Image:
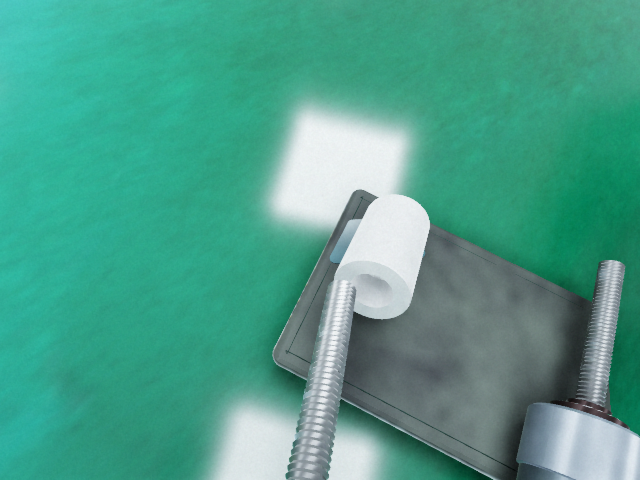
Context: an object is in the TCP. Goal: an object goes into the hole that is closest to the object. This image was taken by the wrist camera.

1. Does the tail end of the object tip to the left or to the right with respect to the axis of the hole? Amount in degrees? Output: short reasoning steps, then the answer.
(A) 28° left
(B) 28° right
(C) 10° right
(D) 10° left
Leading end at (341, 290)
30 mm back along its center line: (323, 391)
If it were straight, that would be at (299, 383)
The difference has a component of 24.8 px to the right
At about 4.64 px/mm, that's 24.8 / 4.64 = 5.3 mm
Its tail end leans asin(5.3 / 30) = 10° that way, so its leading end points to the left
So: C

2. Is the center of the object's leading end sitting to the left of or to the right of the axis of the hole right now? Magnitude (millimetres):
left, 7.7 mm

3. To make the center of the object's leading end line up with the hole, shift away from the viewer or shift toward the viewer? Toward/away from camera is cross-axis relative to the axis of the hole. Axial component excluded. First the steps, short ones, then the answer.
Leading end at (341, 290), hole at (370, 291)
Gap along the axis ≈ 8.7 mm
Pushed straight in, it lands at (351, 270)
Its miss has a component of 11.7 px toward the viewer
Scale that way ≈ 2.4 px/mm
Offset = 11.7 / 2.4 = 4.9 mm
So: away
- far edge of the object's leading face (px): (338, 299)
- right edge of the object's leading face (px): (356, 294)
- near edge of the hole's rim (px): (377, 276)
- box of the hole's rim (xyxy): [349, 274, 393, 307]
